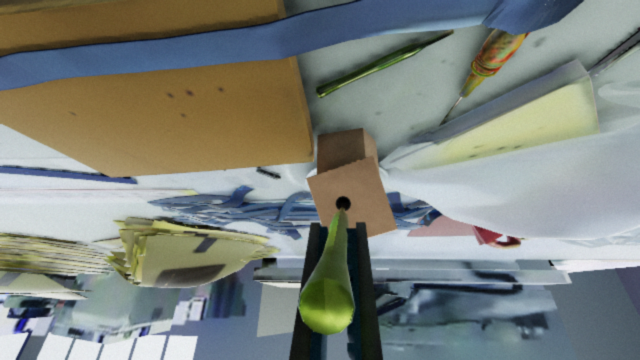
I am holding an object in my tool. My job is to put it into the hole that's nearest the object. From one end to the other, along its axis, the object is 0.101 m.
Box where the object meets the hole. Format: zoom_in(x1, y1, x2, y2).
zoom_in(300, 160, 400, 260)
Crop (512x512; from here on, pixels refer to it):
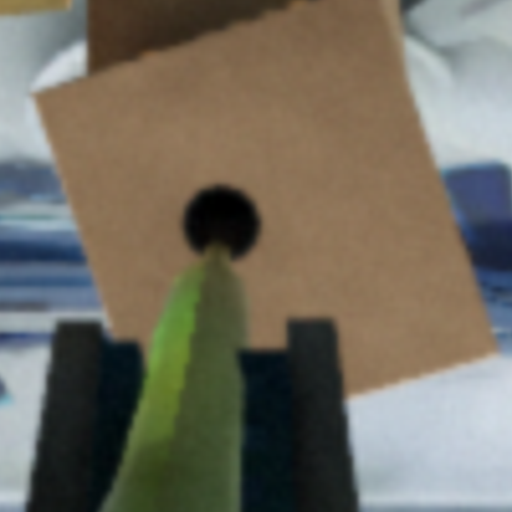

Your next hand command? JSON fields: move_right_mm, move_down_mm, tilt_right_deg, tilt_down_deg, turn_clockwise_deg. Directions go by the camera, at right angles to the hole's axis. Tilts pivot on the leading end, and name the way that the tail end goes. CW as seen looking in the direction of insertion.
{"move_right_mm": 0.2, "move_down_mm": -0.1, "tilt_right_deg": 1, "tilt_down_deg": 0, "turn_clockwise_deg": 0}

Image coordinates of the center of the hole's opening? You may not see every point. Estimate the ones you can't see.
(221, 224)

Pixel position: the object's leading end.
(216, 256)

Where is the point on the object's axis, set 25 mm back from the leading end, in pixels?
(208, 300)

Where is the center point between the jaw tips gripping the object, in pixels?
(200, 384)

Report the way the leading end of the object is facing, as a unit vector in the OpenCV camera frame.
[0.13, -0.05, 0.99]

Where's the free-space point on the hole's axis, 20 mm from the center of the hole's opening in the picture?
(218, 247)

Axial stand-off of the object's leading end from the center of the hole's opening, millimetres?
Can't tell exactly from nearly end-on: roughly 17 to 35 mm. A side view would help.

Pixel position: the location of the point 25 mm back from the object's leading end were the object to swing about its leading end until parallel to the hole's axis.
(211, 299)

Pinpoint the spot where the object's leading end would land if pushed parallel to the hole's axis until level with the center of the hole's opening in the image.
(219, 225)
